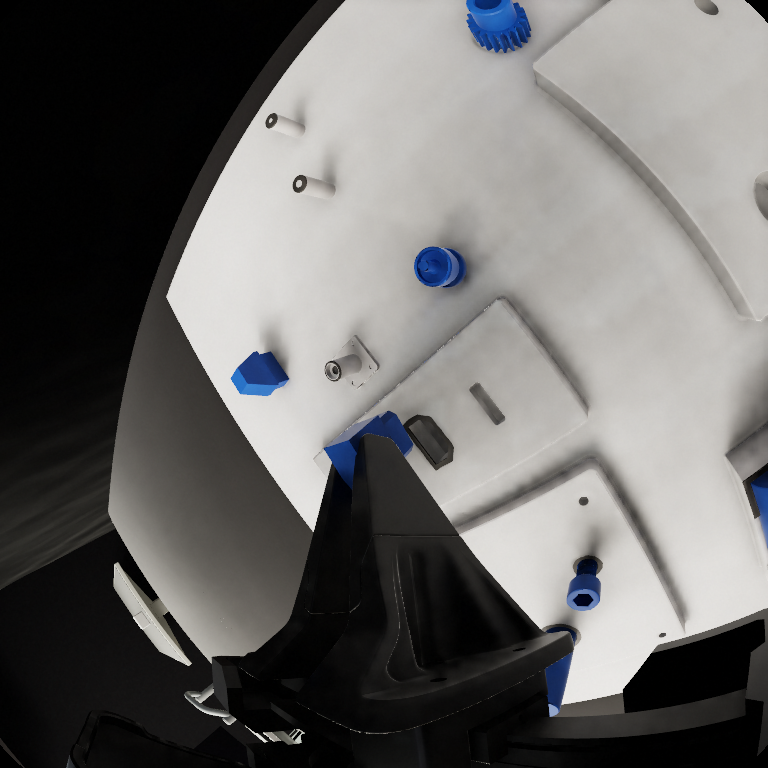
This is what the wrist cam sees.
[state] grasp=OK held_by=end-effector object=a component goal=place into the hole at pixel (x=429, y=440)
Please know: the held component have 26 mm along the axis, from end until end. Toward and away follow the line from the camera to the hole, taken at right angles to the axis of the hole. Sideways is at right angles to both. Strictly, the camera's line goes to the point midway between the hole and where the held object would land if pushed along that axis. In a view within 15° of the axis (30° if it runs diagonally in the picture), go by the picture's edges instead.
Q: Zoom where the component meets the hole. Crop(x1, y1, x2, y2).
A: crop(350, 370, 490, 510)
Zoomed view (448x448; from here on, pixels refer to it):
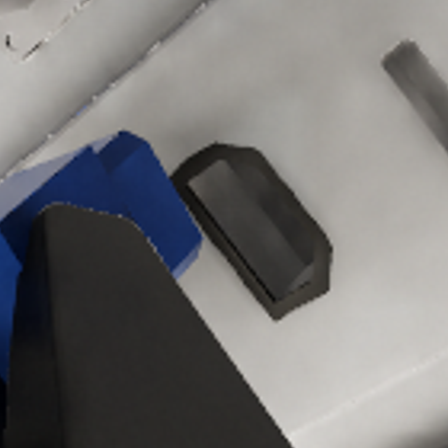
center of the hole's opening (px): [255, 225]
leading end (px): [148, 198]
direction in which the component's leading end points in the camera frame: [0.52, -0.39, 0.76]

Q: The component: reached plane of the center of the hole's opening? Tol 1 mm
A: no
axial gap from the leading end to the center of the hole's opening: 15.0 mm
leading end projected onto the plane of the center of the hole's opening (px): [206, 153]

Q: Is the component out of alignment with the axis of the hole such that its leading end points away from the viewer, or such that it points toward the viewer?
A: toward

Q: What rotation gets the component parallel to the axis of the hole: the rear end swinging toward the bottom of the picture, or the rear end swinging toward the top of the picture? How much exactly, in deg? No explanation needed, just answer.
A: up, 4 degrees
